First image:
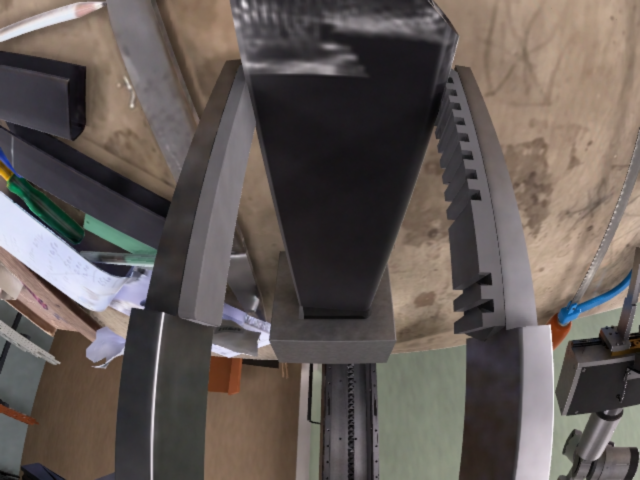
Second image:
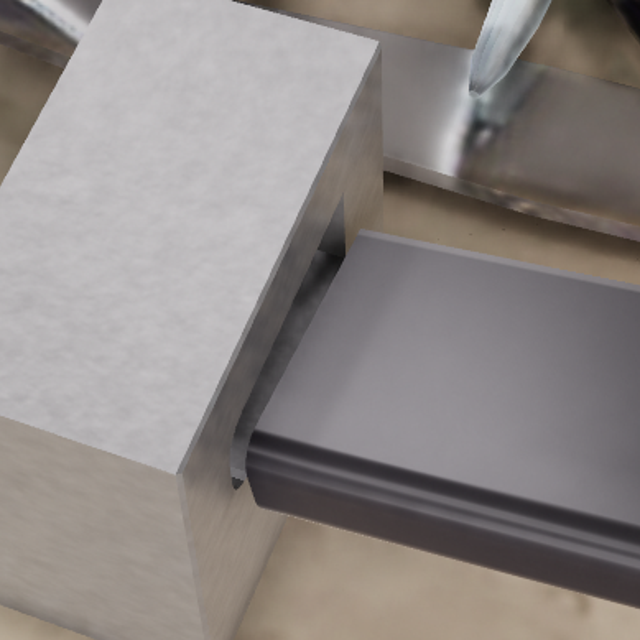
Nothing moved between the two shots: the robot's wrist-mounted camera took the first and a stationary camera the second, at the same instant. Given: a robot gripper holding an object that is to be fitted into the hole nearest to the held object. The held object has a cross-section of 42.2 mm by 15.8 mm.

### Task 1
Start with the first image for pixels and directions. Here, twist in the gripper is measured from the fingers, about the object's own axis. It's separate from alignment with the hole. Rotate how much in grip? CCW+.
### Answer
+2°
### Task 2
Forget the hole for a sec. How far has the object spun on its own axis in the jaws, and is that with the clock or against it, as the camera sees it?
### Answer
2 degrees with the clock
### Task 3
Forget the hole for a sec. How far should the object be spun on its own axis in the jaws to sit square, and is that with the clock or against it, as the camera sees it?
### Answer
2 degrees against the clock
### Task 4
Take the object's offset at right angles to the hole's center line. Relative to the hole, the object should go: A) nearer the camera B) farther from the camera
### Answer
A
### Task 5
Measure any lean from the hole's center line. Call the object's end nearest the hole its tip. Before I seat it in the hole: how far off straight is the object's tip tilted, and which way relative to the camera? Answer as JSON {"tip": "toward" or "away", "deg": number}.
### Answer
{"tip": "away", "deg": 11}
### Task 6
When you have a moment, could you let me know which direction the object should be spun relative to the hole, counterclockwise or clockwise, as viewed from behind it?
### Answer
Counterclockwise
